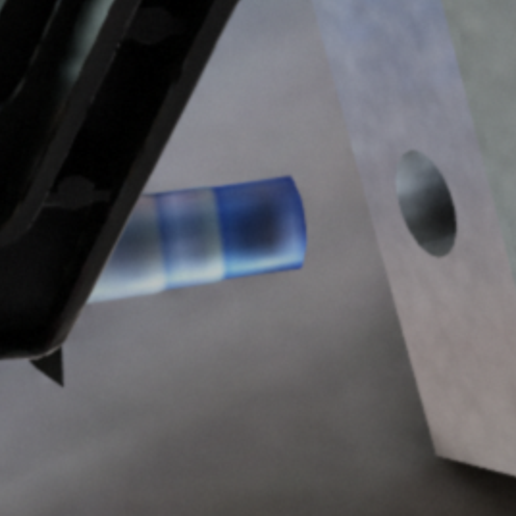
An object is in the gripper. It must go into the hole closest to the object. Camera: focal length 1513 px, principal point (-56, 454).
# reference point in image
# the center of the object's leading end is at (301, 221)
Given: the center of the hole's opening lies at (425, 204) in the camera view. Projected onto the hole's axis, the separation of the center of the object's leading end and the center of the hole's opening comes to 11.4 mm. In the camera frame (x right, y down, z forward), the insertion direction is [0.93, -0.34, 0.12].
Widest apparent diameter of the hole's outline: 112 px
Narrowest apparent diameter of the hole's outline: 52 px
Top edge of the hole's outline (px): (407, 150)
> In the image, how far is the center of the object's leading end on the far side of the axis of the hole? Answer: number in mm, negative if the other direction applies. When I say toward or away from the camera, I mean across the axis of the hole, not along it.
-1.7
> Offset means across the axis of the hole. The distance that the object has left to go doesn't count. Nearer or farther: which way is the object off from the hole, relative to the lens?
Nearer
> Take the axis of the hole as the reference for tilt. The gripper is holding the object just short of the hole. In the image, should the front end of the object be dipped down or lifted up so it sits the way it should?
up
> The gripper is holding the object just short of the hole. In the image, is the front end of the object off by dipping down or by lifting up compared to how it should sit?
down
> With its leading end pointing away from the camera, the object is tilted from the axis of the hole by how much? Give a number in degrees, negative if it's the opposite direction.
-14
